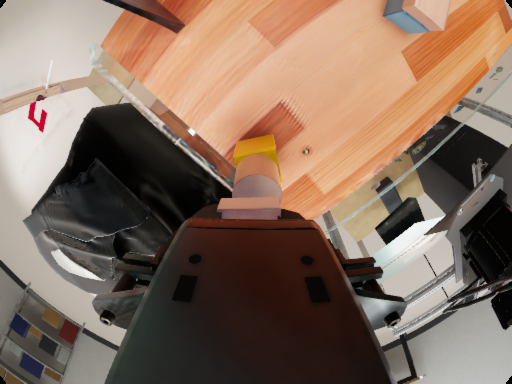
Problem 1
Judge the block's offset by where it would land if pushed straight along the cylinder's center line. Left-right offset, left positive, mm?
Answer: 3.5 mm

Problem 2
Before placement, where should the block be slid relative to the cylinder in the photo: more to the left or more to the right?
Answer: It should be slid more to the right.

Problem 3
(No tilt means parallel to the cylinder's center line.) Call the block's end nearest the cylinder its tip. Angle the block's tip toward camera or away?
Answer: toward

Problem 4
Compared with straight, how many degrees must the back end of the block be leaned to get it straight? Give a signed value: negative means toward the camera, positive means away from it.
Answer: +13°

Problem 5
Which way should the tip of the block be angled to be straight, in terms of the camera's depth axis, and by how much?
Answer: Toward the camera, 13°

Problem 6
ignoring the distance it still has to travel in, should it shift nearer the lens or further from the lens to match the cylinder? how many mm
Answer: nearer the lens, 7.7 mm

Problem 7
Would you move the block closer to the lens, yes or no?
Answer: Yes
